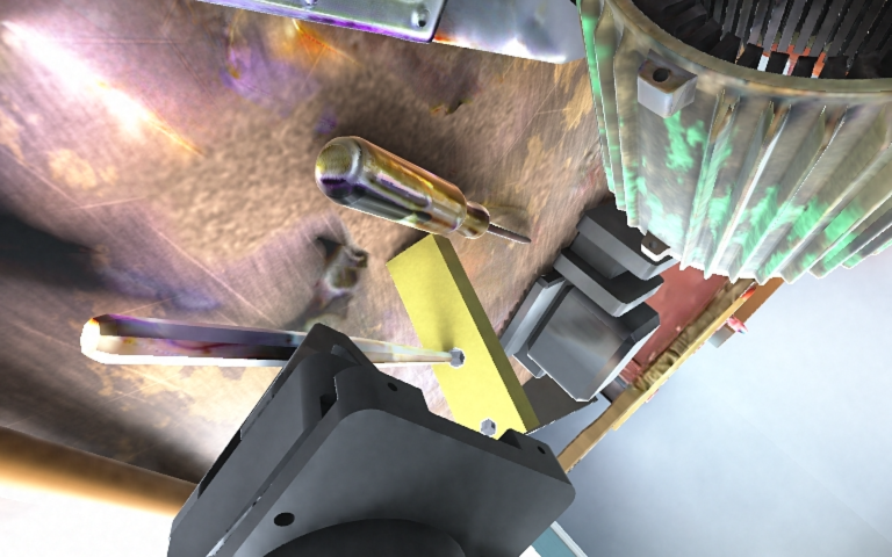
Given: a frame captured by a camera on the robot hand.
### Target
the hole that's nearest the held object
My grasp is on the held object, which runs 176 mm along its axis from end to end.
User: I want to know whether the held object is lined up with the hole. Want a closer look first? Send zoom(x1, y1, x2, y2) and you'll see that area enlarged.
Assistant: zoom(400, 320, 520, 440)
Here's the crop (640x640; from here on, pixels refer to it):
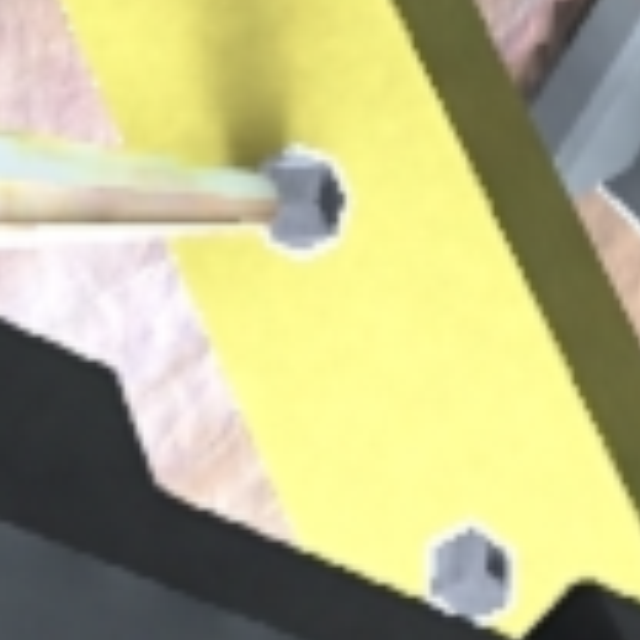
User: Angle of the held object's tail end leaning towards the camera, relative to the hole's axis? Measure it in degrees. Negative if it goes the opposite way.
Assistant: -6
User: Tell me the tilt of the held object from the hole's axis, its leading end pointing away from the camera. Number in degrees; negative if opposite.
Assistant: -6
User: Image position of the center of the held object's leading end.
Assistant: (255, 202)
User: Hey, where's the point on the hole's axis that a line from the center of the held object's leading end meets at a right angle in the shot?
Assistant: (297, 202)
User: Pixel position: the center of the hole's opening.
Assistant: (300, 202)
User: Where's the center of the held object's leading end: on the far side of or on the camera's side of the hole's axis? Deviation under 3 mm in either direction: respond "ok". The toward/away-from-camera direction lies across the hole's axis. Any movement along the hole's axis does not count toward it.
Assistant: Far side
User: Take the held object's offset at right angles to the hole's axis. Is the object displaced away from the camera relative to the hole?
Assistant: Yes
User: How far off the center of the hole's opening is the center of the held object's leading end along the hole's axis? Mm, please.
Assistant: 0.6 mm
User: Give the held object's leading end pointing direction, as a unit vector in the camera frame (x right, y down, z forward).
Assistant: [0.53, 0.16, 0.84]
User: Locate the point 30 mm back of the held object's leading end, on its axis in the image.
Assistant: (83, 191)
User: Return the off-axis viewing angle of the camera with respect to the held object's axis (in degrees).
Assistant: 32 degrees
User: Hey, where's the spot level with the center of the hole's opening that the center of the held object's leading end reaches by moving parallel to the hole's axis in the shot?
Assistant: (258, 201)
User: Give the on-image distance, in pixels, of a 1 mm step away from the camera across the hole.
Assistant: 9.1
